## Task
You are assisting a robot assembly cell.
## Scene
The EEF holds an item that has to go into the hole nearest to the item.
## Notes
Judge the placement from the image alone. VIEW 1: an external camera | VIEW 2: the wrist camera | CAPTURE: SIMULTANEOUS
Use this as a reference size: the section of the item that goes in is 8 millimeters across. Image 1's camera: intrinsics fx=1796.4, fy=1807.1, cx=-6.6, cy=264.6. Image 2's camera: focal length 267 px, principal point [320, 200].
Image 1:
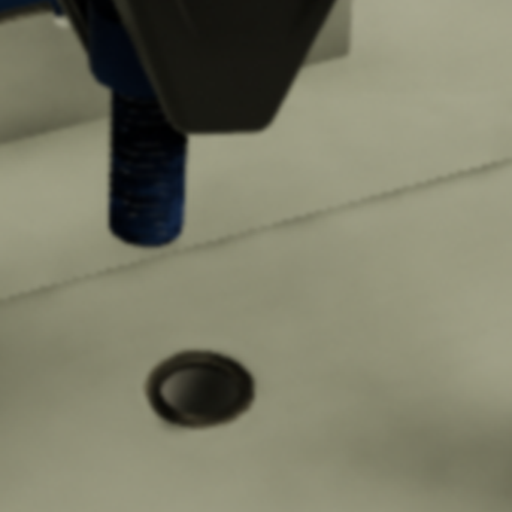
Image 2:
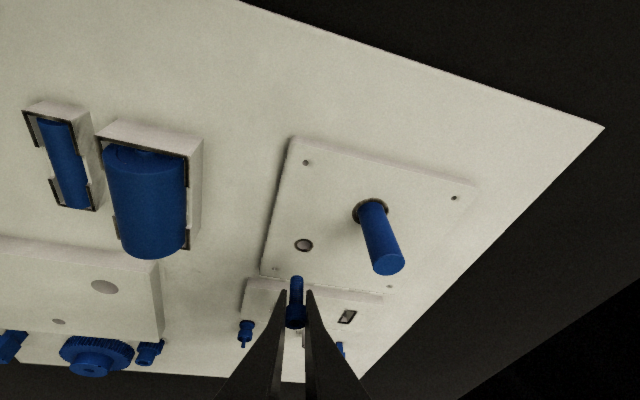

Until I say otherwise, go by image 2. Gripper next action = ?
Tilt the item's back end 2° further from the camera, pivoting on its leading end. Move the item 3.7 mm to the right and 4.7 mm nearer to the camera. Then guide it straight in.
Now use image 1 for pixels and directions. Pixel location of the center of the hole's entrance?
[199, 388]
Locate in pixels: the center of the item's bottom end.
[146, 227]
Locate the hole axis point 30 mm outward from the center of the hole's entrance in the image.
[203, 176]
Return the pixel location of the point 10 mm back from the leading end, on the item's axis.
[148, 149]
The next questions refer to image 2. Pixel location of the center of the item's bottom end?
[297, 279]
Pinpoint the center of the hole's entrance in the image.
[303, 245]
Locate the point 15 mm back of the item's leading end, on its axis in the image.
[296, 301]
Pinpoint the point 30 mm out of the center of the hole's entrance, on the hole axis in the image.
[303, 284]
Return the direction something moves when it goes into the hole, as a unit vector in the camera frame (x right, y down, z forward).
[-0.03, -0.61, 0.79]
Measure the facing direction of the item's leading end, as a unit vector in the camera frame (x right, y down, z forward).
[-0.04, -0.58, 0.81]
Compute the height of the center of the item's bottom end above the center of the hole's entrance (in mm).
23.2
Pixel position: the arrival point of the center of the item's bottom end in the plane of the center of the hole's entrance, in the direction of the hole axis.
[298, 250]
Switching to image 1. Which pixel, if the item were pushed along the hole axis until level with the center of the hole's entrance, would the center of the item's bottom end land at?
[147, 387]
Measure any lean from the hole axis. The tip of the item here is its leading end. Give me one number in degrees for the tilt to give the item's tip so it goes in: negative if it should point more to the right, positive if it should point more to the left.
-2°
